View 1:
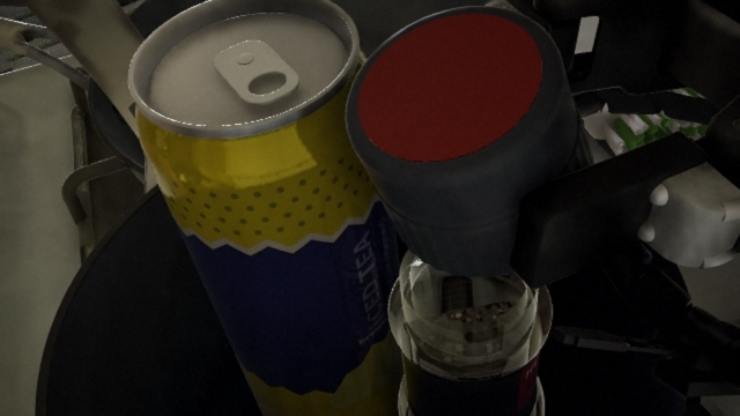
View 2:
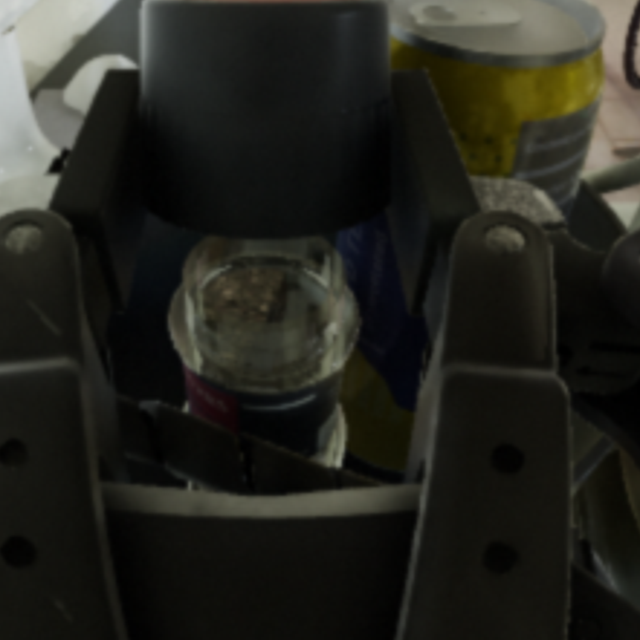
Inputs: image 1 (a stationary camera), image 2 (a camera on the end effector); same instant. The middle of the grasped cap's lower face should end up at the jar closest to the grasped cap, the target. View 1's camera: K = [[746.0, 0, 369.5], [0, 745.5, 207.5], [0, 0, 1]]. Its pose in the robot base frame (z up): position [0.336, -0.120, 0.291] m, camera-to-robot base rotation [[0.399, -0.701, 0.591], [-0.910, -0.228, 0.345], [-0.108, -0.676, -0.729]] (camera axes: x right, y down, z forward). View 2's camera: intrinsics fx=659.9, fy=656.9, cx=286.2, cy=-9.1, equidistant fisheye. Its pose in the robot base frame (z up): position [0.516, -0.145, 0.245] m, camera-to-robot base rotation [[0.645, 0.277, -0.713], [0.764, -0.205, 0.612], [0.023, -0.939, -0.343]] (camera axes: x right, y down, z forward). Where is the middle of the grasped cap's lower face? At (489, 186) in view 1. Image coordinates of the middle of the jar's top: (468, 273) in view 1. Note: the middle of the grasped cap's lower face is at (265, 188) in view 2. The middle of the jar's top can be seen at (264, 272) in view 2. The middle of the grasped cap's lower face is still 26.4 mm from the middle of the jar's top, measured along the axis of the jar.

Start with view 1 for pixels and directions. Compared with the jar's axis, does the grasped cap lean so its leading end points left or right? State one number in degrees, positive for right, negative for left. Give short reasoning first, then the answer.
Leading end at (489, 186)
30 mm back along its center line: (452, 97)
If it were straight, that would be at (491, 73)
The difference has a component of 39.2 px left
At about 5.48 px/mm, that's 39.2 / 5.48 = 7.2 mm
Its back end leans asin(7.2 / 30) = 14° that way, so its leading end points right
Answer: 14

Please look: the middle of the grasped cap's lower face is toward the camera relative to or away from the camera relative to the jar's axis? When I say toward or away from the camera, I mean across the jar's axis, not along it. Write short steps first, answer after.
View 1: leading end at (489, 186), jar at (468, 273)
View 2: leading end at (265, 188), jar at (264, 272)
Let g be the gap along the axis, d the offset away from view 1's camera, and s the offset to the right in view 1
s ≈ 4.9 mm
In view 1 it looks 18.5 mm out along the axis: 0.61 g + 0.79 d - 0.02 s = 18.5
In view 2 it looks 14.7 mm out along the axis: 0.71 g - 0.38 d - 0.59 s = 14.7
Solving: g = 26.4 mm, d = 3.1 mm
Answer: away

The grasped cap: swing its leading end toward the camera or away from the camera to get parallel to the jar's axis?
toward

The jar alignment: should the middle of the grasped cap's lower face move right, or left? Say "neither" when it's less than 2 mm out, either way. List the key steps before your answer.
Leading end at (489, 186), jar at (468, 273)
Gap along the axis ≈ 26.4 mm
Pushed straight on, it lands at (488, 262)
Its miss has a component of 20.5 px right
Scale that way ≈ 4.22 px/mm
Offset = 20.5 / 4.22 = 4.9 mm
Answer: left

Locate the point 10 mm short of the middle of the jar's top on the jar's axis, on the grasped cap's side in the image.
(467, 246)

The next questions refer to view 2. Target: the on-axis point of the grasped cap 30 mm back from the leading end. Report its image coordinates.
(265, 16)

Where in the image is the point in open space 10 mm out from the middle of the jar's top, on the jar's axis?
(265, 236)

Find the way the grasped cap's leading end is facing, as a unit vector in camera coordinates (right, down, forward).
[0.00, 1.00, 0.06]

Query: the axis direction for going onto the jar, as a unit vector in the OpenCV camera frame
[-0.02, 0.94, 0.34]

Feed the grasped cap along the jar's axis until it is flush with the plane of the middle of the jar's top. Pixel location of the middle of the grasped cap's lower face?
(265, 292)

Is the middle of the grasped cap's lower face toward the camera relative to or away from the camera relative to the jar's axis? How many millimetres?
toward, 5.8 mm

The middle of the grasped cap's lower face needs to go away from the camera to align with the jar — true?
yes
